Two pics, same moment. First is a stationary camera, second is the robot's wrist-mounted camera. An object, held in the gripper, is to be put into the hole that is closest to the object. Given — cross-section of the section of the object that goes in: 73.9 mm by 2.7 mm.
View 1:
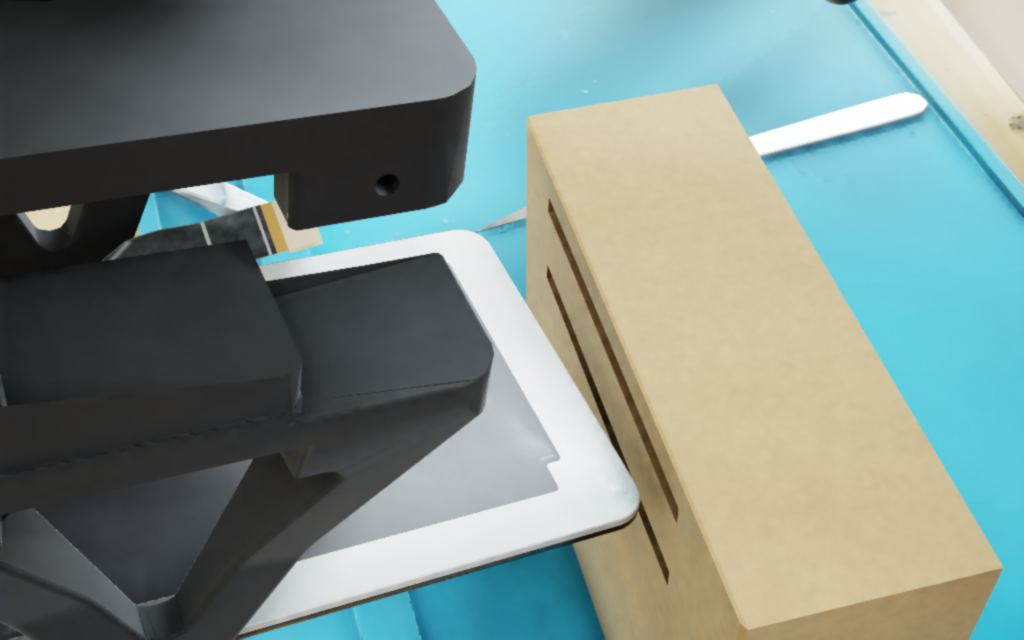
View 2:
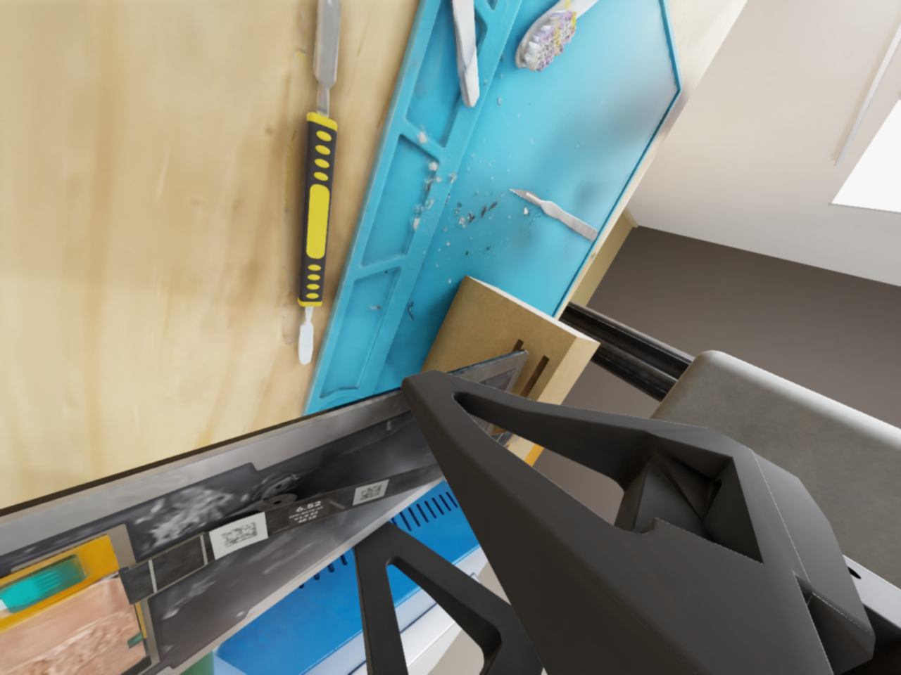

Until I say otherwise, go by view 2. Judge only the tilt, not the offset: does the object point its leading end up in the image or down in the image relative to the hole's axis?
up
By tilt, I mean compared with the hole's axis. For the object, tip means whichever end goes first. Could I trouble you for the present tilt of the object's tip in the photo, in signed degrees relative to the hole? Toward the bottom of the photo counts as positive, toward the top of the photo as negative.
-12°
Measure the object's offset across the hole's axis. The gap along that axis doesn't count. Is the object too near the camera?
No
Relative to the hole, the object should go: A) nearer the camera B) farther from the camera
A
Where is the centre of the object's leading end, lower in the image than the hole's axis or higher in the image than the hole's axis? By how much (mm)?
5.1 mm higher
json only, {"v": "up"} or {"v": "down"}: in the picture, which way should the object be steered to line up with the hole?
{"v": "down"}
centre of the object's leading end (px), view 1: (557,359)
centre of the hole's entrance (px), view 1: (606,344)
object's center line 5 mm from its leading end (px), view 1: (532,365)
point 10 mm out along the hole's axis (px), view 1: (551,355)
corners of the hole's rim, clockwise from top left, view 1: (548,195), (679,508), (676,524), (548,211)
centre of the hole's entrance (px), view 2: (514,411)
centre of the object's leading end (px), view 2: (502,404)
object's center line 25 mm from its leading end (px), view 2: (477,418)
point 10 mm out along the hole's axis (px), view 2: (504,413)
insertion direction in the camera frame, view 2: [0.68, 0.10, 0.72]
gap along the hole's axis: 8.1 mm
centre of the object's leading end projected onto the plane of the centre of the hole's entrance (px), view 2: (510,403)
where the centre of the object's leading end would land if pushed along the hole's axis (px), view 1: (600,350)
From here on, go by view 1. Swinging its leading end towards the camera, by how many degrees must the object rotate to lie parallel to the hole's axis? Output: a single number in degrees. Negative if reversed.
12
